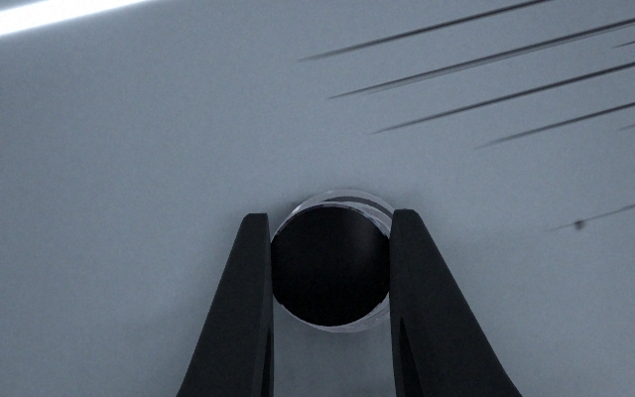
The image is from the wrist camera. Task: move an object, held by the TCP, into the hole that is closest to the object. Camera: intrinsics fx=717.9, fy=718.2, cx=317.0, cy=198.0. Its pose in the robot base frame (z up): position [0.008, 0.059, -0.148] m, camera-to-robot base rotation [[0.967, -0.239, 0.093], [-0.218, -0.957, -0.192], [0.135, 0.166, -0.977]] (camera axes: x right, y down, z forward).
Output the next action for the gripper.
Swing the object's back end 6° right, pivoting on its leading end. Shift the object 7.7 mm right and 8.2 mm down in the image. Then push it straight in.

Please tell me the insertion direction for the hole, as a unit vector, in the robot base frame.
[0.00, 0.00, -1.00]

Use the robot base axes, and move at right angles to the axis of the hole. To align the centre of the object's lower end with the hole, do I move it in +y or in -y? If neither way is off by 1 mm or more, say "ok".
-y

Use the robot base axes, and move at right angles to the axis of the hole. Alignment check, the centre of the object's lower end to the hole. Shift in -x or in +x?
+x

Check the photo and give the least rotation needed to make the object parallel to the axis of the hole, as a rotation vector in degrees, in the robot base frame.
[1, 6, 0]

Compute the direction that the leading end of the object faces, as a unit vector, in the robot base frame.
[0.11, -0.02, -0.99]

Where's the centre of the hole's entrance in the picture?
[350, 270]

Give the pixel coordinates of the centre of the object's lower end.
[329, 262]

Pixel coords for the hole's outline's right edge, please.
[406, 268]

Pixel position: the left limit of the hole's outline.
[292, 272]

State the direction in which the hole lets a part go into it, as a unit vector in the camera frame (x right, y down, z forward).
[-0.13, -0.17, 0.98]

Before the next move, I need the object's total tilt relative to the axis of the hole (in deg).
6°
